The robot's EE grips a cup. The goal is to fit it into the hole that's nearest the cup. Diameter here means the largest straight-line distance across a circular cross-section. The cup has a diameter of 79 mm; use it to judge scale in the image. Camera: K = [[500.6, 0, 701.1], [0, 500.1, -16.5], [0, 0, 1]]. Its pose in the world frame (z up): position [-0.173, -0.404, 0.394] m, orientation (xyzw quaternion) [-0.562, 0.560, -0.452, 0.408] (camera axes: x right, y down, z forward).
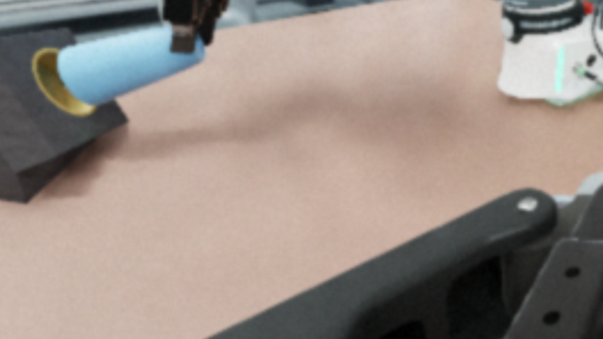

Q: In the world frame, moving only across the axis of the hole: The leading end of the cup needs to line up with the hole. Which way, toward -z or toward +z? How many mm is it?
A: Can't tell exactly from this view: probably between 7.0 mm -z and 5.0 mm +z. A closer look or another angle would help.

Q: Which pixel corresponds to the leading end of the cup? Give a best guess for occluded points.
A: (83, 76)

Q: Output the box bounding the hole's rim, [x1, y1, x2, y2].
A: [36, 51, 95, 112]

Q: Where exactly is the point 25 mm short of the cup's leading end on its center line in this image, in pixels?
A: (110, 68)

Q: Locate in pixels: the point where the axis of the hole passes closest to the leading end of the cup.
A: (79, 77)

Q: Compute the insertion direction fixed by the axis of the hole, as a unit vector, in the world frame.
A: [-0.49, 0.82, -0.31]

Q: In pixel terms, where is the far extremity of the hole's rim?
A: (87, 74)

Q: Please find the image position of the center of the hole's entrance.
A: (67, 81)

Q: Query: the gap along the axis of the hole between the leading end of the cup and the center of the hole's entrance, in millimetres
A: 11.5

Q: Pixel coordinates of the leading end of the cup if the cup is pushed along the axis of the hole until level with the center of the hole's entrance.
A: (70, 80)

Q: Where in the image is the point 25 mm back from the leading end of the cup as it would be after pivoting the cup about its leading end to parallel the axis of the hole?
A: (109, 67)

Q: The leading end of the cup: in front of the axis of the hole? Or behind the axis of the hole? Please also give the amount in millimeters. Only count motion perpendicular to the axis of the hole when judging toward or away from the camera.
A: Can't tell exactly from this view: somewhere between 9.0 mm in front and 9.0 mm behind. A closer look or another angle would help.

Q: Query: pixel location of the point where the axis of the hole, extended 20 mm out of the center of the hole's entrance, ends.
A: (89, 74)

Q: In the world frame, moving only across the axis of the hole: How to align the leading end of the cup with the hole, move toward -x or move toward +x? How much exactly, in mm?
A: Hard to tell from this view: probably between 12.0 mm -x and 9.0 mm +x. A closer look or another angle would help.

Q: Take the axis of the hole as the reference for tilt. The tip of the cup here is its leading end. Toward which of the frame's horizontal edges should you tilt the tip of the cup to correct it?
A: Toward the bottom edge

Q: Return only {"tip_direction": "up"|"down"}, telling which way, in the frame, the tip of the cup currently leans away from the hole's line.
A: {"tip_direction": "up"}

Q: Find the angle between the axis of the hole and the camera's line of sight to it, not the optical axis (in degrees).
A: 65

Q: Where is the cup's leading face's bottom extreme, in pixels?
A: (99, 104)

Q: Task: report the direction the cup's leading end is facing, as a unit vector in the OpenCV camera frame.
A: [-0.83, 0.33, -0.44]

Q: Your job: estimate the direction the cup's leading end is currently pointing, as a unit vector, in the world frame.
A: [-0.48, 0.84, -0.25]

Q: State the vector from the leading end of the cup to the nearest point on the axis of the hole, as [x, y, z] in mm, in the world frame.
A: [-5.5, -2.7, 1.6]
